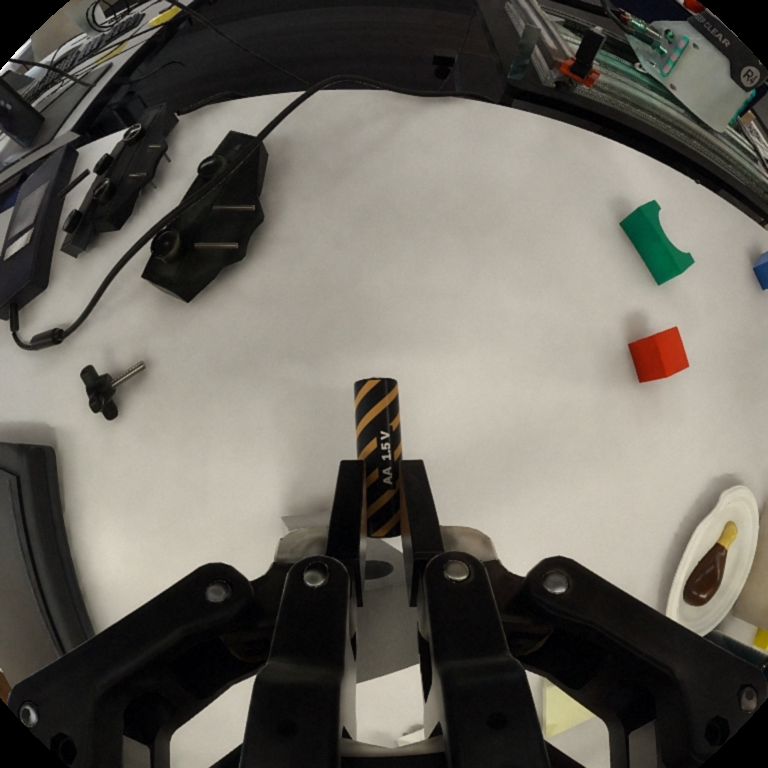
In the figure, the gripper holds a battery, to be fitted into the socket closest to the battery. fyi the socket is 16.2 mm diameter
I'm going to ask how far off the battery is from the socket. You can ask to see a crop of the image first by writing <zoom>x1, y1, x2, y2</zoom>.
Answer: <zoom>300, 410, 560, 670</zoom>
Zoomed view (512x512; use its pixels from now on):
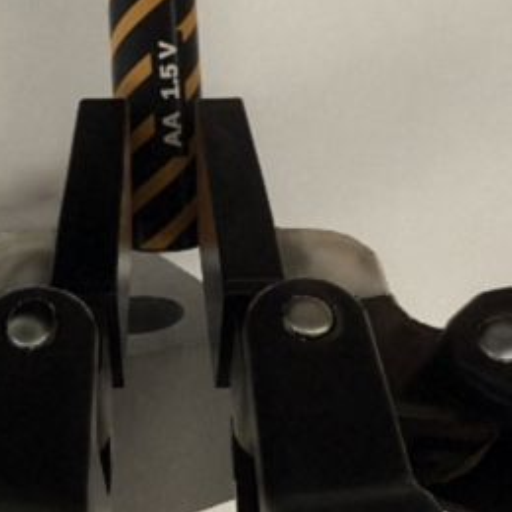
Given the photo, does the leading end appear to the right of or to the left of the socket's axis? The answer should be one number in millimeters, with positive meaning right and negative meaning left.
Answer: 6
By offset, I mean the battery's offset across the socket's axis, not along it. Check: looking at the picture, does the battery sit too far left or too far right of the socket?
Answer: Too far right
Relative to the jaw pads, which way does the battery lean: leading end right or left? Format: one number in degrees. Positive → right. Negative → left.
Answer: 2
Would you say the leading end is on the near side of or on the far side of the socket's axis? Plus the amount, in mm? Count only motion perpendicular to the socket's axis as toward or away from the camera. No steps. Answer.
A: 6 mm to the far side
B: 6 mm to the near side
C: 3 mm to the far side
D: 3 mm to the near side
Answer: D
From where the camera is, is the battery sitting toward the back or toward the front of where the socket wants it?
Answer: front
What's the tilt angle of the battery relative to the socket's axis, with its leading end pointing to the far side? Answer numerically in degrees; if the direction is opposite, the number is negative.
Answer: -4
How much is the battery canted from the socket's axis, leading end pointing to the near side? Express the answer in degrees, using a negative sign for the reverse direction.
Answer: 4
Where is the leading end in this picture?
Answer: (165, 243)
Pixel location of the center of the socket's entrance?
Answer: (136, 313)
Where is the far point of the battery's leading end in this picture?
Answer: (163, 233)
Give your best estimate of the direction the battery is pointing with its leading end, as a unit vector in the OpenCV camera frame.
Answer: [0.06, 0.98, -0.19]
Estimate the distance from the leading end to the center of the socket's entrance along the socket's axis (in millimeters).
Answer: 13 mm
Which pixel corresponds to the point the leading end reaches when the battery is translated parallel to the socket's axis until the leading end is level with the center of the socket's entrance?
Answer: (171, 317)
